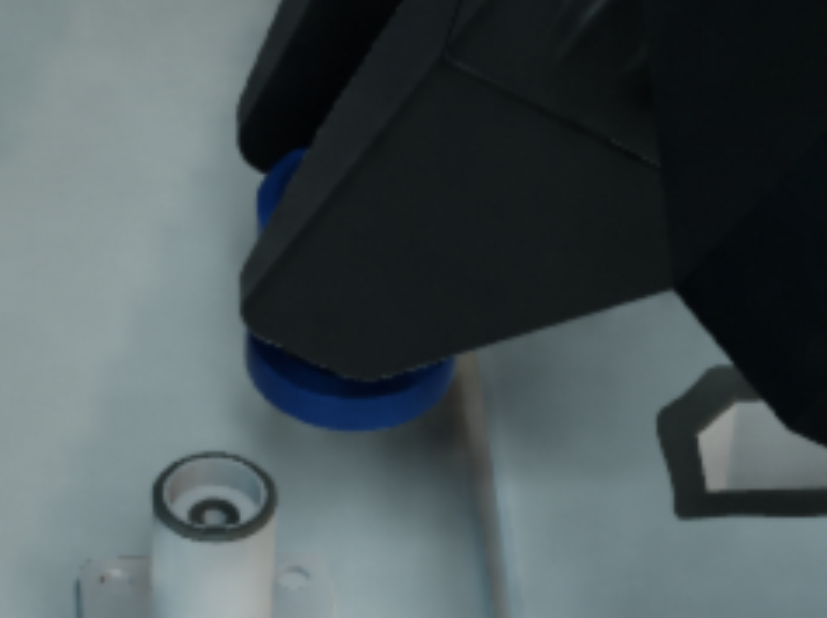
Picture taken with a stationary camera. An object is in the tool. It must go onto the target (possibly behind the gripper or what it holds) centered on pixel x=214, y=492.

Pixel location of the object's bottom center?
(350,362)

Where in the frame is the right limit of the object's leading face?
(458,366)

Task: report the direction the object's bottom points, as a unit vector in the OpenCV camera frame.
[-0.11, 0.71, 0.70]

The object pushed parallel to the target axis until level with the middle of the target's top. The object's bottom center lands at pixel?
(347,411)

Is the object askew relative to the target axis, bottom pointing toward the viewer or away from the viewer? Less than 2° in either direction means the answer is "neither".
neither

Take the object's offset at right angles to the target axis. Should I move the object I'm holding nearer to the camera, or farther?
I should move it nearer.

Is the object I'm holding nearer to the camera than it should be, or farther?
It's farther than it should be.

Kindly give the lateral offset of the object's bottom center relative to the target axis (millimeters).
12.1
